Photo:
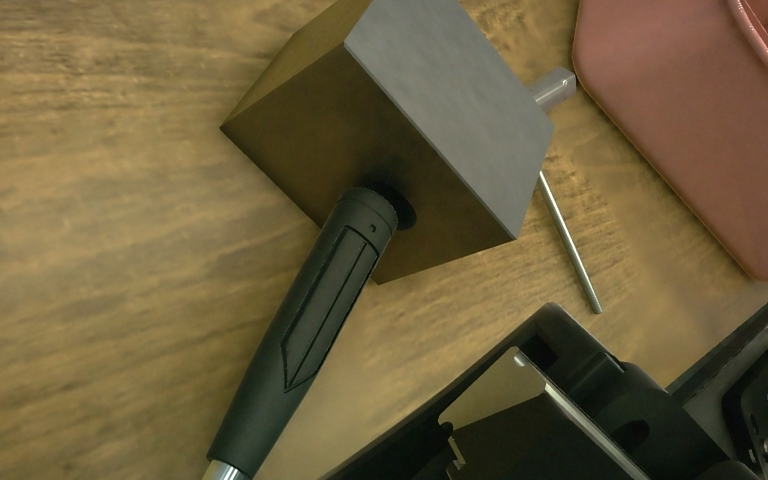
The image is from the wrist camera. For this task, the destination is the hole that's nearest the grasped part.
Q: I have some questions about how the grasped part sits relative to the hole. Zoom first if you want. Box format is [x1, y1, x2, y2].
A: [210, 100, 510, 400]
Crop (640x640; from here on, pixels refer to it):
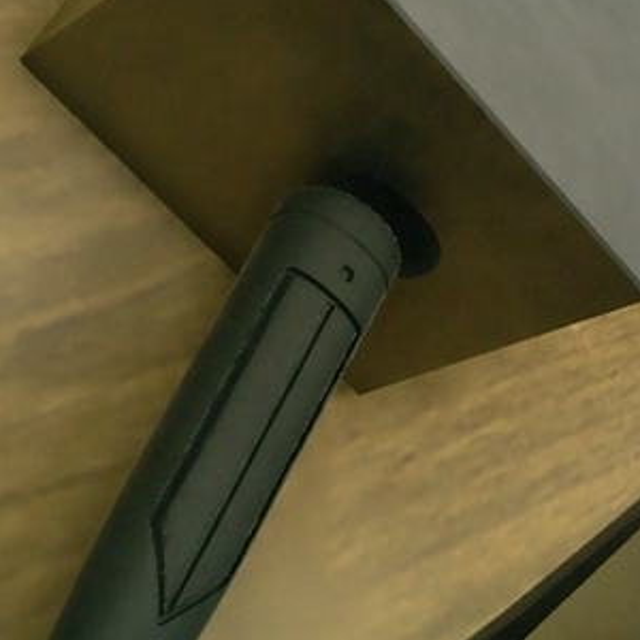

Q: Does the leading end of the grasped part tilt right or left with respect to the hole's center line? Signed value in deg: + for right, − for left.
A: +1

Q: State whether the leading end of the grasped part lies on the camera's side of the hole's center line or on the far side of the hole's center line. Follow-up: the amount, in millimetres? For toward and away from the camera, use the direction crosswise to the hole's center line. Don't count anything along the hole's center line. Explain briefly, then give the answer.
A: Leading end at (346, 223), hole at (378, 227)
Gap along the axis ≈ 2.0 mm
Pushed straight in, it lands at (352, 212)
Its miss has a component of 0.9 px towards the camera
Scale that way ≈ 4.84 px/mm
Offset = 0.9 / 4.84 = 0.2 mm
Answer: 0.2 mm to the camera's side

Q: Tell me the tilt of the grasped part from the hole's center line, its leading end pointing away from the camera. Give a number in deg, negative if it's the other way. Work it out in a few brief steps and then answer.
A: If it were straight, the grasped part would be seen about 50° from end-on
It's seen about 57° from end-on
Its rear end leans 57 - 50 = 7° away from the camera, so its leading end points towards the camera
Answer: -7
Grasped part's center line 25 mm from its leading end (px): (266, 368)
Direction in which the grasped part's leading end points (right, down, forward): [0.40, -0.76, 0.52]
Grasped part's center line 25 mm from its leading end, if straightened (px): (275, 358)
